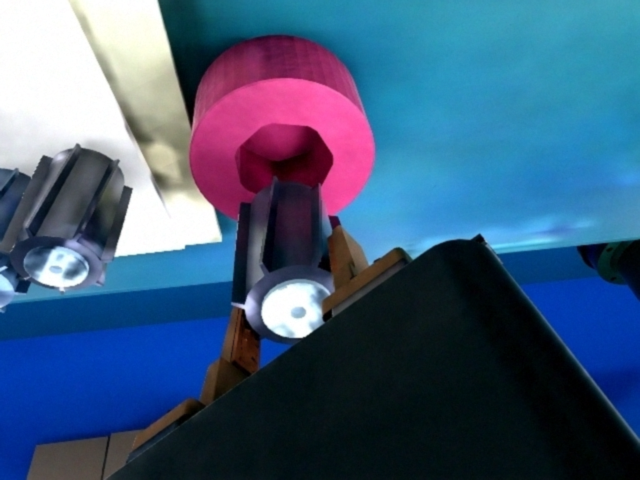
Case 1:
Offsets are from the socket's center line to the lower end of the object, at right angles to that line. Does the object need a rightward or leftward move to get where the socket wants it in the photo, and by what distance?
Rightward, 1.2 mm
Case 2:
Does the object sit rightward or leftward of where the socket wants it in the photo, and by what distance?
Leftward, 1.2 mm
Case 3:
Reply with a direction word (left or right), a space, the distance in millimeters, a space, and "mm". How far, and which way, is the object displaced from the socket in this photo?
left 1.2 mm
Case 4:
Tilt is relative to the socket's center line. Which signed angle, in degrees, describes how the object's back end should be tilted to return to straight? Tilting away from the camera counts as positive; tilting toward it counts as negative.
+13°
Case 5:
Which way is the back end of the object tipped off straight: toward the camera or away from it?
The back end is tipped toward the camera.
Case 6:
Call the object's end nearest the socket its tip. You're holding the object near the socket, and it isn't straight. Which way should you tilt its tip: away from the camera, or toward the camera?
toward
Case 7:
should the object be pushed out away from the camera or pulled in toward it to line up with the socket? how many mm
pulled in toward the camera, 13.3 mm
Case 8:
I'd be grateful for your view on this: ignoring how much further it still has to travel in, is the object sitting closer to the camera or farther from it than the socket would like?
farther
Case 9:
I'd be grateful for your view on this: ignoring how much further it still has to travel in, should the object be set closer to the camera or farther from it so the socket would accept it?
closer
